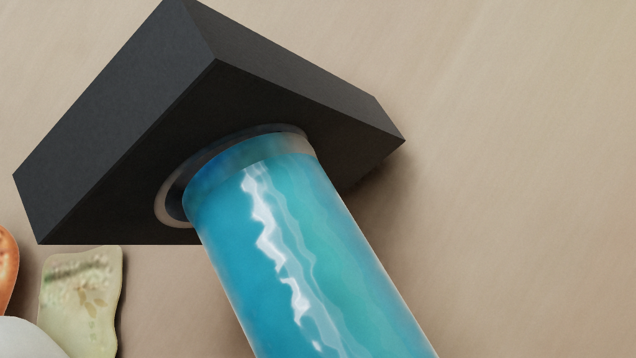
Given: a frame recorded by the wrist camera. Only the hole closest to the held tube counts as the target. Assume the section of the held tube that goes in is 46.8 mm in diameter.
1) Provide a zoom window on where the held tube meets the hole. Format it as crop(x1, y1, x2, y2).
crop(90, 48, 400, 358)
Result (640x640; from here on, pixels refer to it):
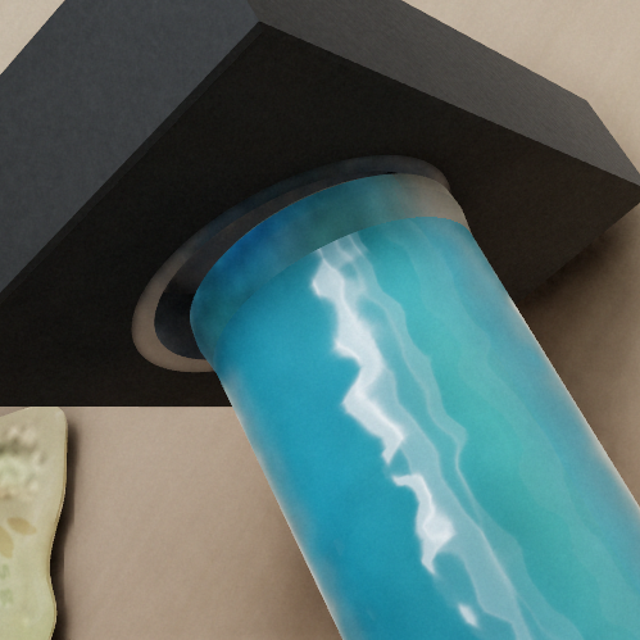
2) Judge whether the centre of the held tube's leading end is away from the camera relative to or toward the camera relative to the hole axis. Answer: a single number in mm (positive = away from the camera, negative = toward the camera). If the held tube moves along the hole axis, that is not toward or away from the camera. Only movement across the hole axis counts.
0.0
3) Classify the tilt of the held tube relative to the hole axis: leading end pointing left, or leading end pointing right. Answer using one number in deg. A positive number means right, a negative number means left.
1
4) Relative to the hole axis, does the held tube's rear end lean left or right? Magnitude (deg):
left, 1°
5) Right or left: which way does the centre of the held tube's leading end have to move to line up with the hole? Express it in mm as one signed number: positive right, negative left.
-4.0
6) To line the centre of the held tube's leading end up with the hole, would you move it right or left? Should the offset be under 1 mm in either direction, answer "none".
left
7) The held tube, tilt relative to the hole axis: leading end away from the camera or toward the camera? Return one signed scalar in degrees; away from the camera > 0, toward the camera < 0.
1
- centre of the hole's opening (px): [299, 271]
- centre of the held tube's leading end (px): [323, 262]
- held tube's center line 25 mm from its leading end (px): [393, 390]
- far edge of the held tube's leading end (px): [351, 315]
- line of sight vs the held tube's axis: 62°
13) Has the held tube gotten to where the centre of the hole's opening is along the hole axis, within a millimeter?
yes
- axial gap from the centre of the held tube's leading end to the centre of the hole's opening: 0.8 mm
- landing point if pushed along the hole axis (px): [321, 259]
